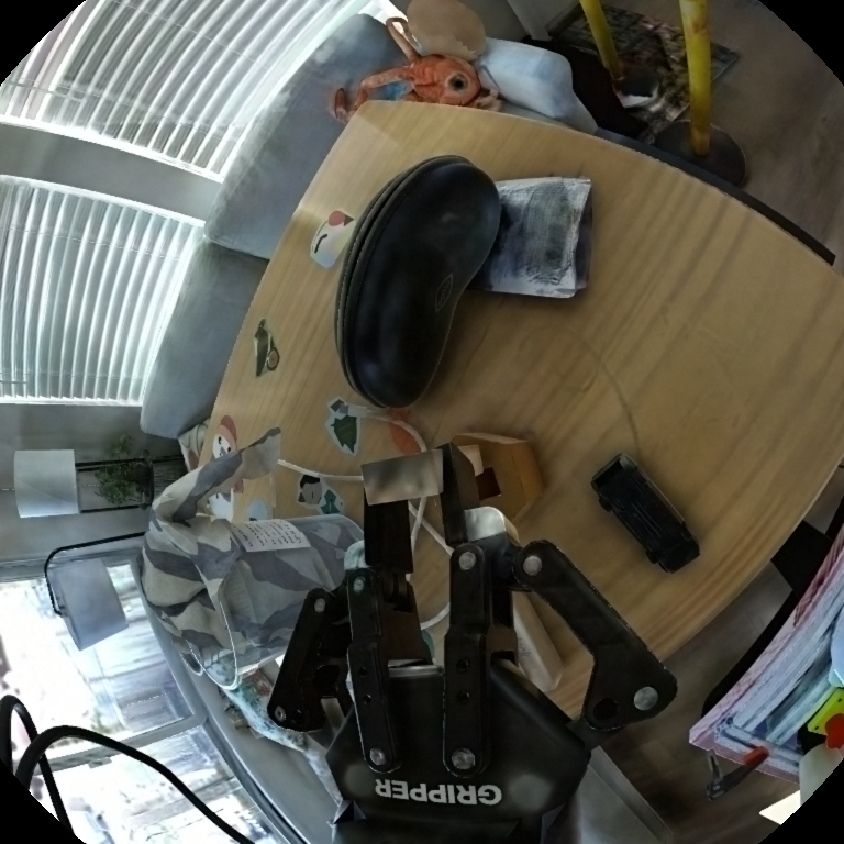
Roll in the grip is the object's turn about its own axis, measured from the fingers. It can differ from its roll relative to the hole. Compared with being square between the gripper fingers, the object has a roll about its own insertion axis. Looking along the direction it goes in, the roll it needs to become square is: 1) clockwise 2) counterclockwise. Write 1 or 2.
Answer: 2
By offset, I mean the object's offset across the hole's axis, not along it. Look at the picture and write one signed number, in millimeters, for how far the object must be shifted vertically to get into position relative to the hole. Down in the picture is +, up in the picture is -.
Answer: +14.7 mm
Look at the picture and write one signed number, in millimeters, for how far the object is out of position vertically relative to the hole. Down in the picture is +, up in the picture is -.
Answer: -14.7 mm
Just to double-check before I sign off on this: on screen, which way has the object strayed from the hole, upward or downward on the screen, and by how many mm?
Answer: Upward, 14.7 mm
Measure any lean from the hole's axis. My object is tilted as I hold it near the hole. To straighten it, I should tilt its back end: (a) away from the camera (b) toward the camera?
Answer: a
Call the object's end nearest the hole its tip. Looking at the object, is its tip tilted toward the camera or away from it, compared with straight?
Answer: away
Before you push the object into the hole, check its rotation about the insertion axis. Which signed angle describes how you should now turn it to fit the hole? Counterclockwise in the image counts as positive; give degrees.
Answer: +7.9°
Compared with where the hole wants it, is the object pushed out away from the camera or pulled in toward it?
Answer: Pushed out
